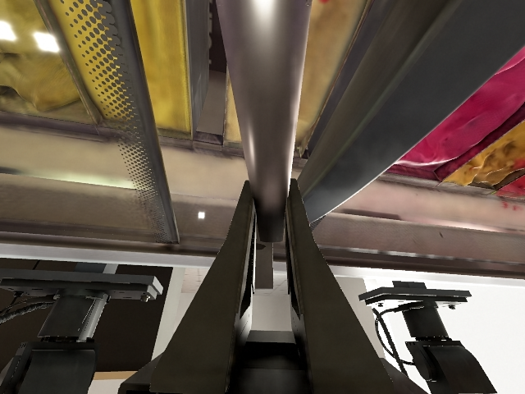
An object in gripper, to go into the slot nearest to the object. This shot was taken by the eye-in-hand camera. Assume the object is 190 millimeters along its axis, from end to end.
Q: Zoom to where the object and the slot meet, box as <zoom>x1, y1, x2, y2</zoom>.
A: <zoom>210, 170, 340, 300</zoom>
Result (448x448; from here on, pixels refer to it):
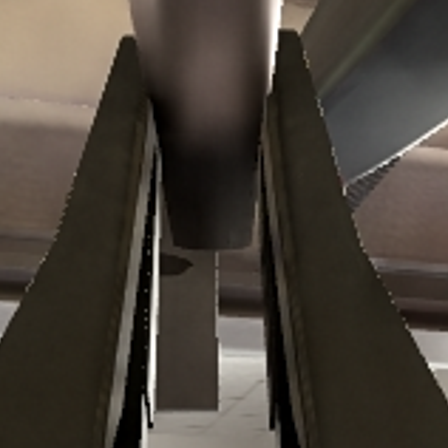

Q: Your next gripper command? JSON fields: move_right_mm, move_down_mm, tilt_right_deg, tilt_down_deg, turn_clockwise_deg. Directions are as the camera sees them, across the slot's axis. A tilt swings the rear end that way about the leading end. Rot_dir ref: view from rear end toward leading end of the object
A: {"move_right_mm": -9.7, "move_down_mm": 2.1, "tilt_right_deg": 14, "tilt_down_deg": 8, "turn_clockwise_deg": 0}

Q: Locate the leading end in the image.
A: (212, 243)

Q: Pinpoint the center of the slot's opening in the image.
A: (153, 263)

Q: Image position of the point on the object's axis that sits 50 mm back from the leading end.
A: (208, 141)

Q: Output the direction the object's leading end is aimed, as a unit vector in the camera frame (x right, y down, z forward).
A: [0.05, 0.49, 0.87]

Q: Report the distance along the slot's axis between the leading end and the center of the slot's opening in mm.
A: Hard to tell when looking along the axis: about 6 to 24 mm. A look from the side would settle it.

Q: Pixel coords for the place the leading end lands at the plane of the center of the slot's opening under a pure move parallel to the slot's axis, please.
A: (195, 255)
